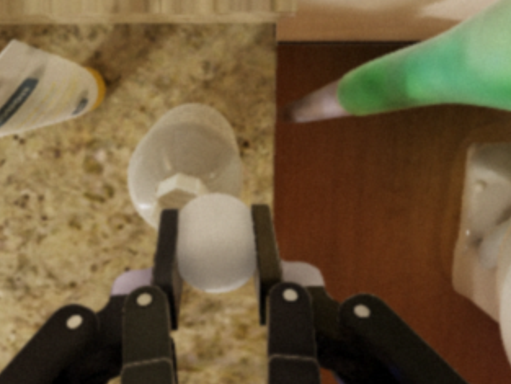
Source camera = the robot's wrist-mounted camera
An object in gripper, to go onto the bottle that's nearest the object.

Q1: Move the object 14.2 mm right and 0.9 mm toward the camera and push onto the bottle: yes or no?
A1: No. That move goes the wrong way. Swing the object's rear end 17 degrees toward the camera, pivoting on its leading end. Shift the object 14.2 mm left and 0.9 mm toward the camera. Then guide it straight on.
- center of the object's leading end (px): (215, 225)
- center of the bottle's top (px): (178, 213)
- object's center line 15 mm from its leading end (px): (216, 252)
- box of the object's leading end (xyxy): [177, 192, 254, 254]
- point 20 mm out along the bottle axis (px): (175, 233)
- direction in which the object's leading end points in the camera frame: [-0.01, -0.45, 0.89]
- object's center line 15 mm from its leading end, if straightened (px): (216, 240)
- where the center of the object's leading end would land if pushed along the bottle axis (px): (215, 219)
